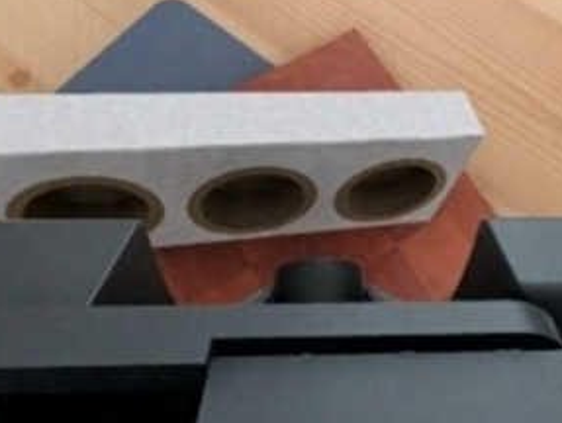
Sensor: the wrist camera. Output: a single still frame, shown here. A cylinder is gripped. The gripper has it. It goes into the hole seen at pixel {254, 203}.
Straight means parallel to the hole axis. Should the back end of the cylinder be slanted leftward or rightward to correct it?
It should be slanted rightward.
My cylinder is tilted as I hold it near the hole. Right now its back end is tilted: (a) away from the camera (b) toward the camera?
a
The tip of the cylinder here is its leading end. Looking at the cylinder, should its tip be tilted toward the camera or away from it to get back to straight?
away
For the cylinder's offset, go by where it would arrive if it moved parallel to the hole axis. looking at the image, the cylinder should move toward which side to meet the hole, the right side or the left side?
the left side
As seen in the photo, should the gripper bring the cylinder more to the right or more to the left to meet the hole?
It should bring it more to the left.
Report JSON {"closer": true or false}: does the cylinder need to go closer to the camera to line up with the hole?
{"closer": true}
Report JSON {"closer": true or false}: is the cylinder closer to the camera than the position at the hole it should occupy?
{"closer": false}
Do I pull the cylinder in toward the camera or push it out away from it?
Pull it in toward the camera, 9 mm.
